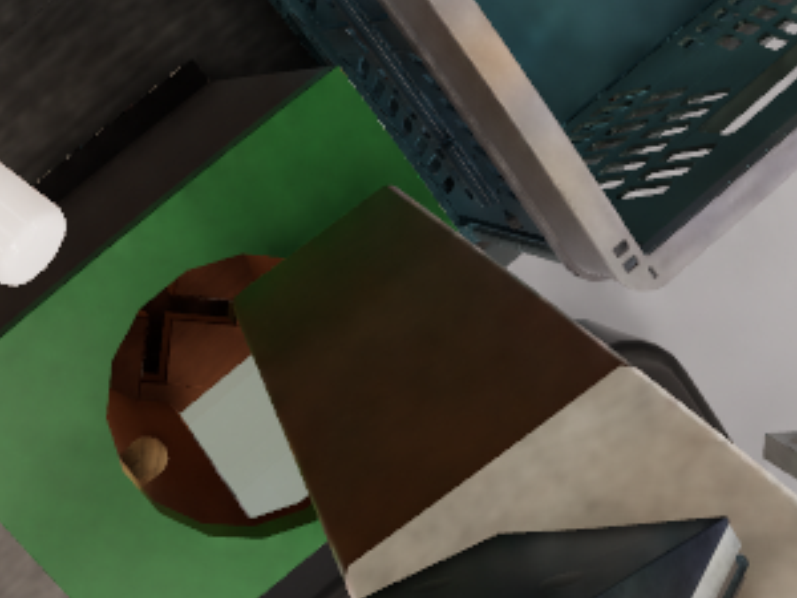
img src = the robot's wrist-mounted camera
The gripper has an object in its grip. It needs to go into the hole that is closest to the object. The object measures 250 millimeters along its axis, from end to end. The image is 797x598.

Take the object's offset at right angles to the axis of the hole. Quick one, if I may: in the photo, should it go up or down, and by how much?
Down, 21.6 mm

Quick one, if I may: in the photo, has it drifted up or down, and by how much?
Up, 21.6 mm

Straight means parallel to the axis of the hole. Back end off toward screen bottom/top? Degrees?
Toward screen bottom, 6°

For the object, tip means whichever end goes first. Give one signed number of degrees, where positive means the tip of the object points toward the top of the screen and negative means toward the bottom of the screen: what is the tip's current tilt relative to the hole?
6

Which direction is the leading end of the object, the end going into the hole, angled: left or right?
right

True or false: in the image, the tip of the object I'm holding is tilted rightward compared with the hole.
True

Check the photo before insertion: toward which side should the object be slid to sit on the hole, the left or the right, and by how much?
The left, 22.2 mm

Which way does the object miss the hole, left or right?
right

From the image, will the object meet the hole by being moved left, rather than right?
Yes
